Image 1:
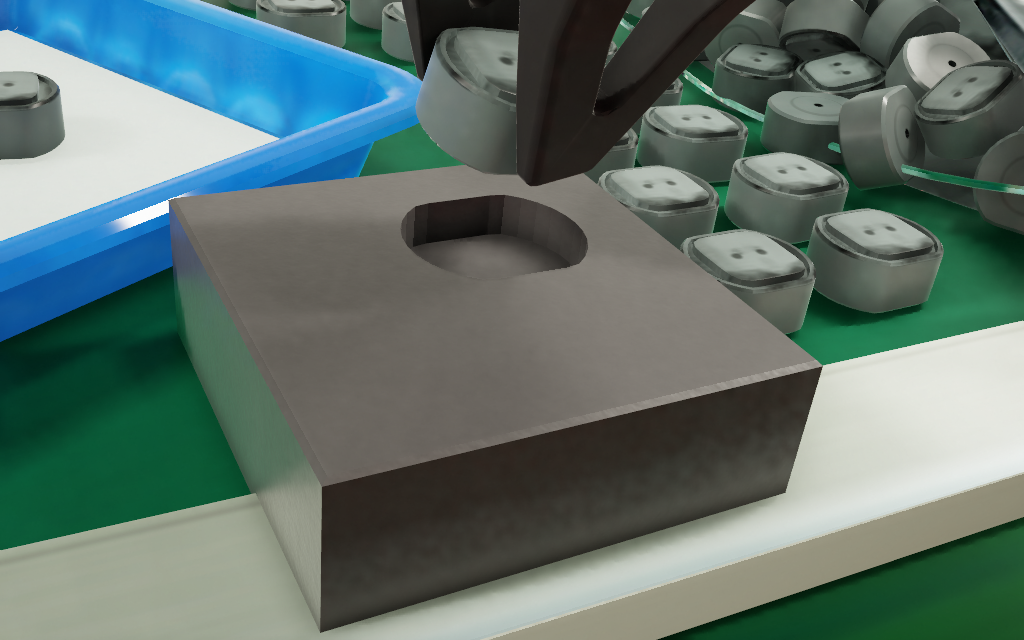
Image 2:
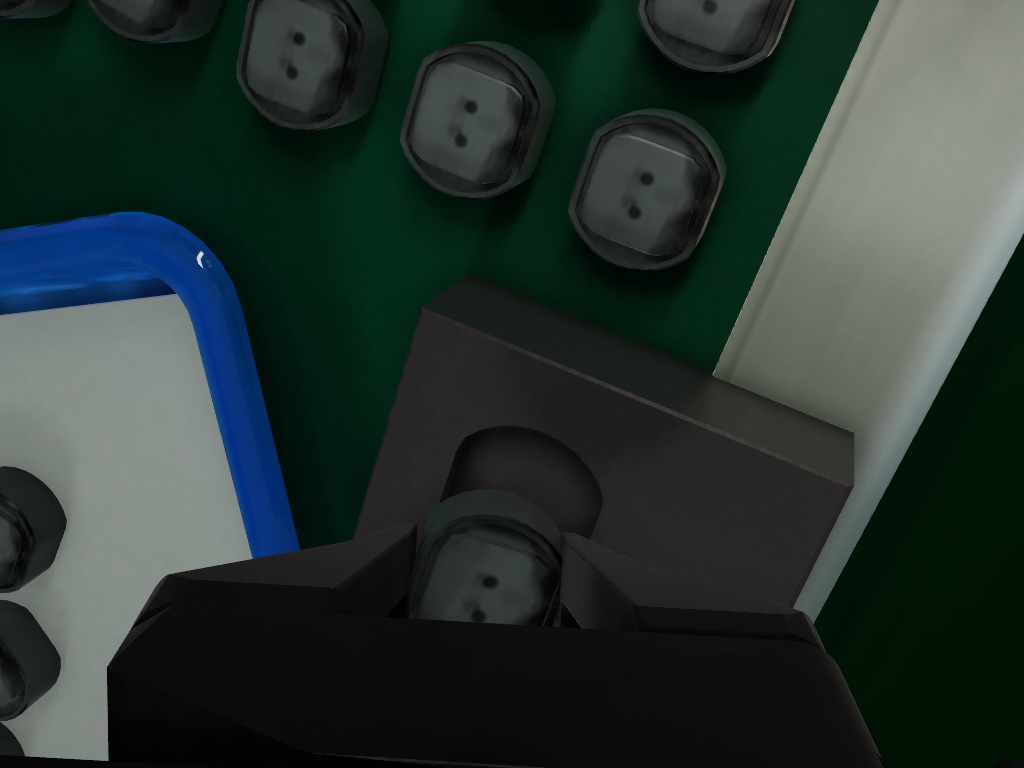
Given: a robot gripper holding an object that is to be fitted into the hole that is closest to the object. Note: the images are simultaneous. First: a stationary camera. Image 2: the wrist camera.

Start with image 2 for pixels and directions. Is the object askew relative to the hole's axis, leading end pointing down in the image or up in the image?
Down
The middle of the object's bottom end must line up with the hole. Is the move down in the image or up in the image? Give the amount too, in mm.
2.0 mm up
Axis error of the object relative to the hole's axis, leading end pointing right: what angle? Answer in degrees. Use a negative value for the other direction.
-15
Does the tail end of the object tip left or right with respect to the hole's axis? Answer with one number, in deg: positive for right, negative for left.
15
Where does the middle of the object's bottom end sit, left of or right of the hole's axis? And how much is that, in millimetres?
0.2 mm left
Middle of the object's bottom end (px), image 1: [495, 135]
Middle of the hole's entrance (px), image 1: [494, 234]
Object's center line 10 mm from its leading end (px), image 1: [515, 83]
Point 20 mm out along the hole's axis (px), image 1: [505, 126]
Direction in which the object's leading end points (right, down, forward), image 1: [-0.33, 0.72, 0.61]
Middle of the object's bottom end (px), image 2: [486, 563]
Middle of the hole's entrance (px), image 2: [517, 508]
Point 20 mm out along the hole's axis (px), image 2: [486, 556]
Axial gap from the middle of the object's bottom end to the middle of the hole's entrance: 18.8 mm
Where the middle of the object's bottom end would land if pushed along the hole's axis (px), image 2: [516, 517]
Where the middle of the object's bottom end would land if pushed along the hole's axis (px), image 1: [485, 236]
